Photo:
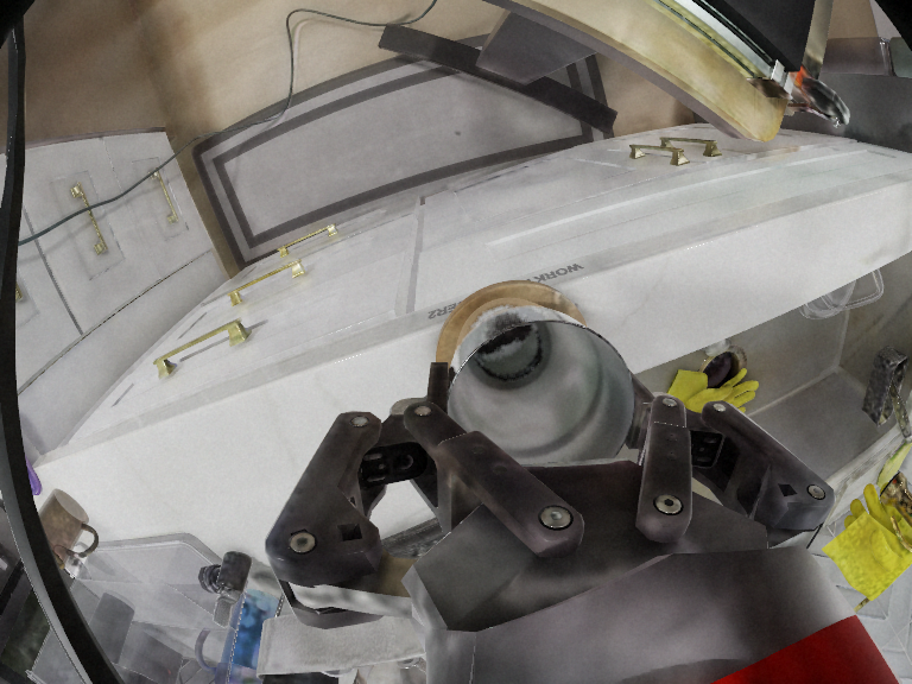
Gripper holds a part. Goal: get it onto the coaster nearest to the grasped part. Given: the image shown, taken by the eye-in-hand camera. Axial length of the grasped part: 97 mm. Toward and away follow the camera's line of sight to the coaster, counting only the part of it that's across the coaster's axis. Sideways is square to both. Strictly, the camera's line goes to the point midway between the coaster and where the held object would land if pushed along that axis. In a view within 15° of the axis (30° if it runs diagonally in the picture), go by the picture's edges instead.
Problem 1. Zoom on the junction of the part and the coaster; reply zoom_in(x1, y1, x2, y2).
zoom_in(290, 160, 700, 570)
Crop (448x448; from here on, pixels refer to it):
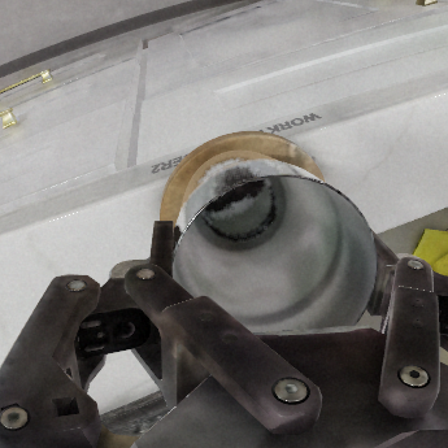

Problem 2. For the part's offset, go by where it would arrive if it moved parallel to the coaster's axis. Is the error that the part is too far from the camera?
No

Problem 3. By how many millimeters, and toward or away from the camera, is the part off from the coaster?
17.8 mm toward the camera.

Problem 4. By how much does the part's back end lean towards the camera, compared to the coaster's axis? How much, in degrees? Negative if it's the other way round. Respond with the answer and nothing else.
15

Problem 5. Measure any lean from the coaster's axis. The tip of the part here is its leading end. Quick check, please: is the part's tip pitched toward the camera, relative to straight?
No
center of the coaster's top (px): (247, 218)
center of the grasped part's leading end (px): (237, 201)
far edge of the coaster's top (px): (269, 280)
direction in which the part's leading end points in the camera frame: [-0.01, -0.23, 0.97]
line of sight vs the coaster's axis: 33 deg
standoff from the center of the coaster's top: 8.3 mm
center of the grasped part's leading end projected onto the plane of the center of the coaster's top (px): (234, 194)
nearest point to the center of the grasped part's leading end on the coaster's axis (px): (250, 226)
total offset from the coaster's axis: 17.9 mm
